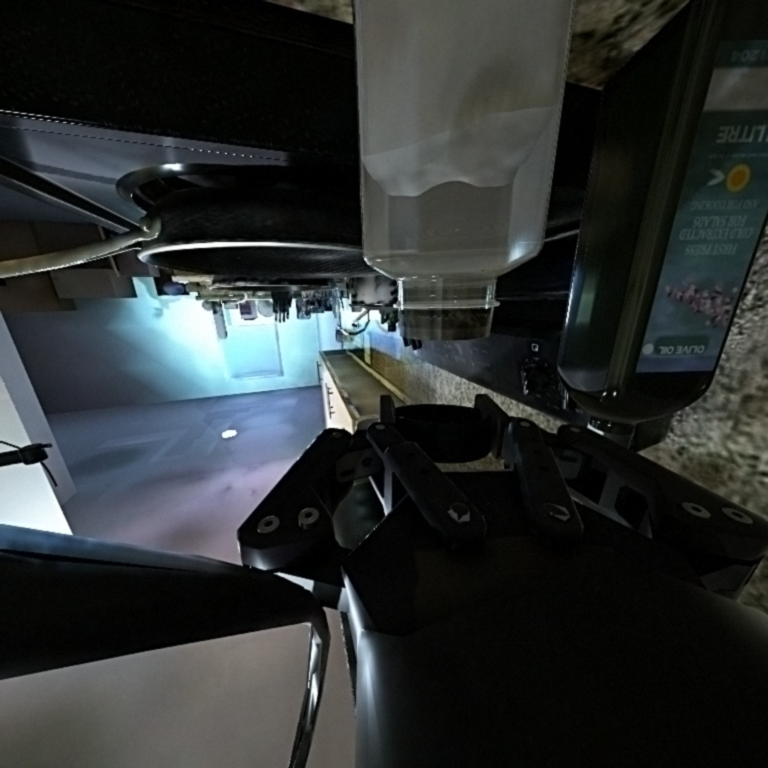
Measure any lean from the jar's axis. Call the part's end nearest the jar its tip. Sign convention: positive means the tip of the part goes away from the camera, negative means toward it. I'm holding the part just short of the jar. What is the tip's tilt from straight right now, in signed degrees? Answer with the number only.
12
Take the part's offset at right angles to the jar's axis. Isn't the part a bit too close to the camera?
Yes
